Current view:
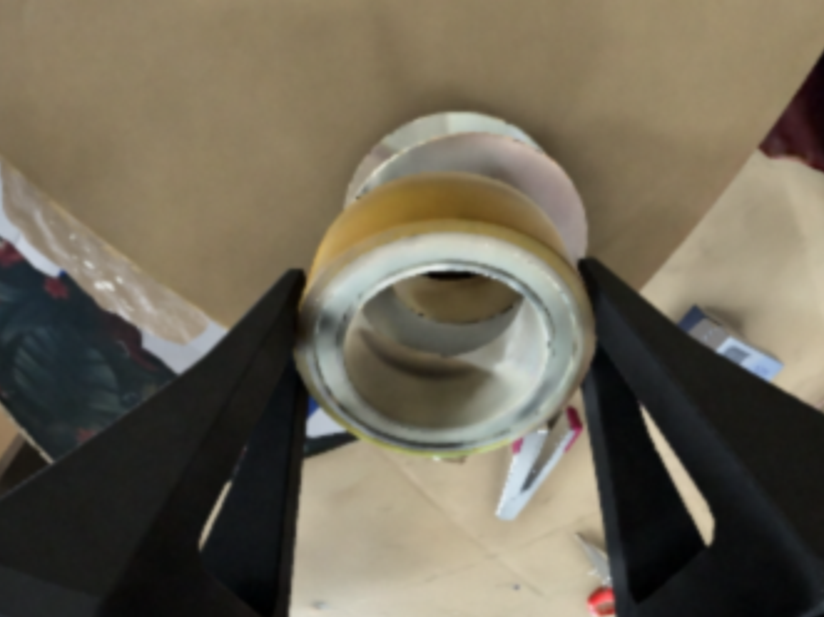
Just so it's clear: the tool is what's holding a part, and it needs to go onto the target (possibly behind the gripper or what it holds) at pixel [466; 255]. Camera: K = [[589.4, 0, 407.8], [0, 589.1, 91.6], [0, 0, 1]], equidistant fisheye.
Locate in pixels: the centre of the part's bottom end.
(441, 290)

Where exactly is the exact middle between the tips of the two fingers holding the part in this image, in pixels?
(442, 289)

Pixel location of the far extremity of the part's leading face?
(466, 385)

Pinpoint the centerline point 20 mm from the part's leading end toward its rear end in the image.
(445, 348)

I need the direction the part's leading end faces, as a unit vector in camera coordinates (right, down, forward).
[0.02, -0.20, 0.98]

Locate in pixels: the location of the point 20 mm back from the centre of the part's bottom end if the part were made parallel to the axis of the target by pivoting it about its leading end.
(452, 348)

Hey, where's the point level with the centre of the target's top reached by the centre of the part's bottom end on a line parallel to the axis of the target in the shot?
(438, 273)

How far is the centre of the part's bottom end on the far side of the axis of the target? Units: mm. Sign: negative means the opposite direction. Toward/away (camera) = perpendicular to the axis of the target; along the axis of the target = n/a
3

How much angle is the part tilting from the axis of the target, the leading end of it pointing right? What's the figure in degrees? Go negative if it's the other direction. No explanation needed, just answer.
3
